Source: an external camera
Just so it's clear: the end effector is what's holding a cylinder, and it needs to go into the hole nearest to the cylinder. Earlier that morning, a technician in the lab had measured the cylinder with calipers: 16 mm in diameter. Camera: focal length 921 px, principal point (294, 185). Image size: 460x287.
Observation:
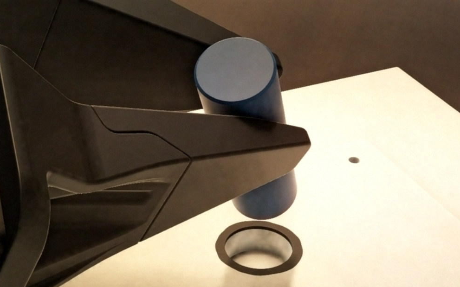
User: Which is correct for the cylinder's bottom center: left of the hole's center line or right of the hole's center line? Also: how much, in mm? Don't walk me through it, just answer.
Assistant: right, 0.2 mm
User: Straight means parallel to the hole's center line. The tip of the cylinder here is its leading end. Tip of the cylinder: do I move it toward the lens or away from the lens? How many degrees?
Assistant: Toward the lens, 27°
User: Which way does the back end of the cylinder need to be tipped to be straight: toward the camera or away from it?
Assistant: The back end needs to be tipped away from the camera.
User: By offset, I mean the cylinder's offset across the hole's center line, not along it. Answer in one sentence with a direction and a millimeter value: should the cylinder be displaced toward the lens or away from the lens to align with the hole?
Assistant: It should be displaced 1.5 mm away from the lens.
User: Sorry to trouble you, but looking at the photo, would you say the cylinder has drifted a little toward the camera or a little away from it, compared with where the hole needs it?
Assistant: toward
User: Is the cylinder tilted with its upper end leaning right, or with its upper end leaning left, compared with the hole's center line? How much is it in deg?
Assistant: left, 9°
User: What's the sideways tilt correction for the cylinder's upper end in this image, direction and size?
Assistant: Right, 9°
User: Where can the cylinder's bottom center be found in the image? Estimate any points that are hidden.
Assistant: (263, 190)
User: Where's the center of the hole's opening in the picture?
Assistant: (258, 246)
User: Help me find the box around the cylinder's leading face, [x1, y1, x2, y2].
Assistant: [230, 161, 297, 220]
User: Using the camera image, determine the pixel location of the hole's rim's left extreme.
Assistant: (224, 244)
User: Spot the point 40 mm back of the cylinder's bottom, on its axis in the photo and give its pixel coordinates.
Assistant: (241, 95)
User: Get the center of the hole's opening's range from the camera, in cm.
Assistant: 23.2 cm
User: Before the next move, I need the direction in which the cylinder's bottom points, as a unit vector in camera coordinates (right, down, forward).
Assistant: [0.09, 0.48, 0.87]
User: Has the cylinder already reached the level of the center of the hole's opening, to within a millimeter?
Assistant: no
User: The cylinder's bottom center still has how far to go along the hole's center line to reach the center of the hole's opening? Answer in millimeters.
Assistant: 18.3 mm
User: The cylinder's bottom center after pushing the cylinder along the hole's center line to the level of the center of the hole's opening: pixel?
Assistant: (259, 250)
